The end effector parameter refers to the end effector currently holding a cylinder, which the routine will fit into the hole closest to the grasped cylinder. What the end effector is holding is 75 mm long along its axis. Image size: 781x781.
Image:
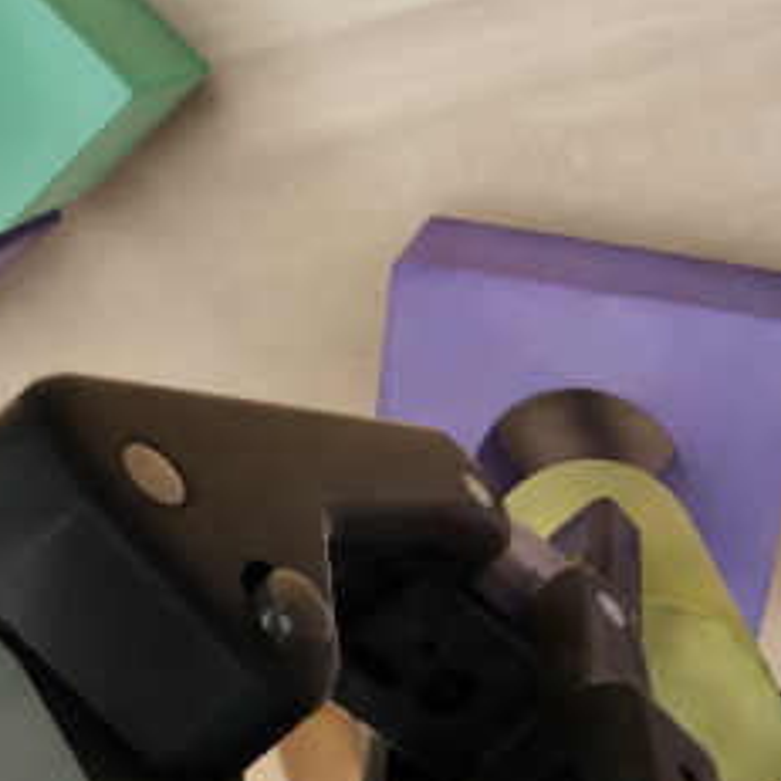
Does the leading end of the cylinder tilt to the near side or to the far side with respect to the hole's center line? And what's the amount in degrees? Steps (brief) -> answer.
Leading end at (588, 569)
10 mm back along its center line: (593, 587)
If it were straight, that would be at (584, 599)
The difference has a component of 11.9 px to the near side
At about 5.55 px/mm, that's 11.9 / 5.55 = 2.1 mm
Its rear end leans asin(2.1 / 10) = 12° that way, so its leading end points to the far side
=> Far side, 12 degrees

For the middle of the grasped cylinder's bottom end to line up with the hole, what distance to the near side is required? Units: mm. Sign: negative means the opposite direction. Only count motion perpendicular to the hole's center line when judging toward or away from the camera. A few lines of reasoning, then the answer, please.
Leading end at (588, 569), hole at (578, 488)
Gap along the axis ≈ 19.8 mm
Pushed straight in, it lands at (595, 517)
Its miss has a component of 26.4 px to the far side
Scale that way ≈ 5.01 px/mm
Offset = 26.4 / 5.01 = 5.3 mm
=> +5.3

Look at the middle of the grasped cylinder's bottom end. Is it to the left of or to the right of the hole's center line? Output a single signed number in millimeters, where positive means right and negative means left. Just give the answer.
+4.0

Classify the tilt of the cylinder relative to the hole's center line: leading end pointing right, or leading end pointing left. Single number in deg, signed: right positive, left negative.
-6
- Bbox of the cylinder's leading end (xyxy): [474, 458, 700, 679]
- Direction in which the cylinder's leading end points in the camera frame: [-0.13, -0.07, 0.99]
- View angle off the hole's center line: 25 degrees
